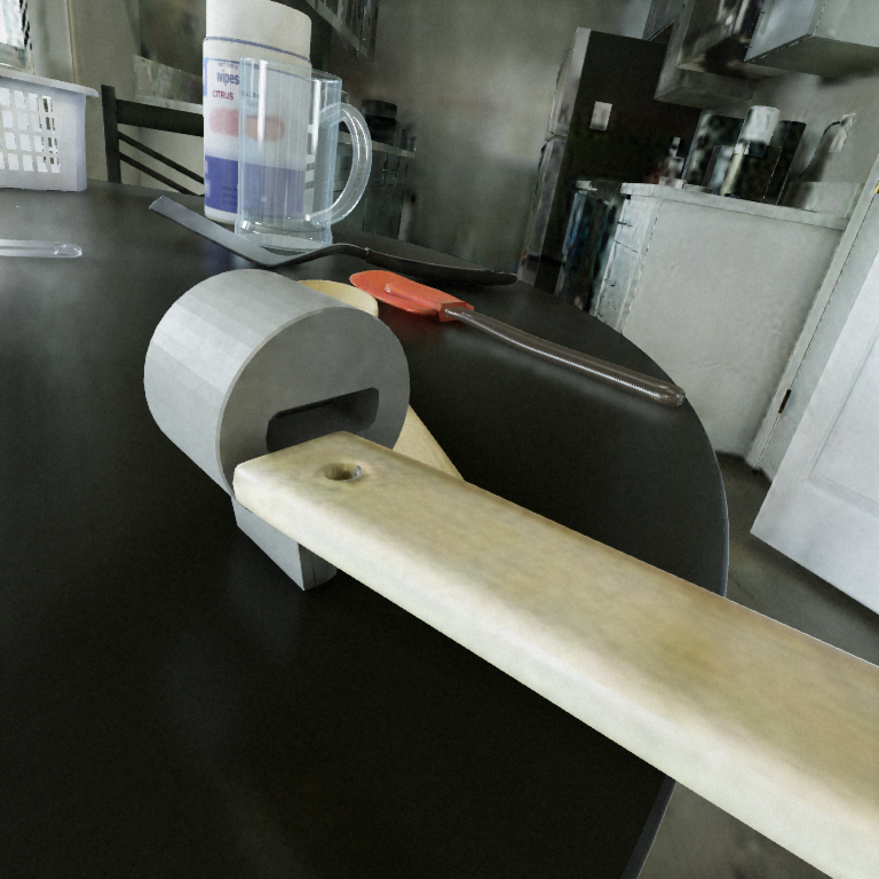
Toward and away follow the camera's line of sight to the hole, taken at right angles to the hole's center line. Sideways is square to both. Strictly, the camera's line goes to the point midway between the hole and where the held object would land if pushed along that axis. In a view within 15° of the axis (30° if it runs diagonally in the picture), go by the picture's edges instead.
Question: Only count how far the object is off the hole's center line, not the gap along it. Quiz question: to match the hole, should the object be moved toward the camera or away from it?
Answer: Away from it
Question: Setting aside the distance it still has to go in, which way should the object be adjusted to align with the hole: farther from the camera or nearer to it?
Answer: Farther
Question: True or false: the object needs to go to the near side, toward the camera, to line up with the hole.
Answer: False
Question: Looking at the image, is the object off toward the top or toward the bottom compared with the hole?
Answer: It's off toward the bottom of the image.
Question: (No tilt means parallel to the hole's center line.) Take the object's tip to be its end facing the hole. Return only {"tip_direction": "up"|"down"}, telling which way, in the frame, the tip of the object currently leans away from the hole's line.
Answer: {"tip_direction": "down"}
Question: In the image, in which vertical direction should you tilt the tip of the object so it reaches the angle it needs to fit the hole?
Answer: Up
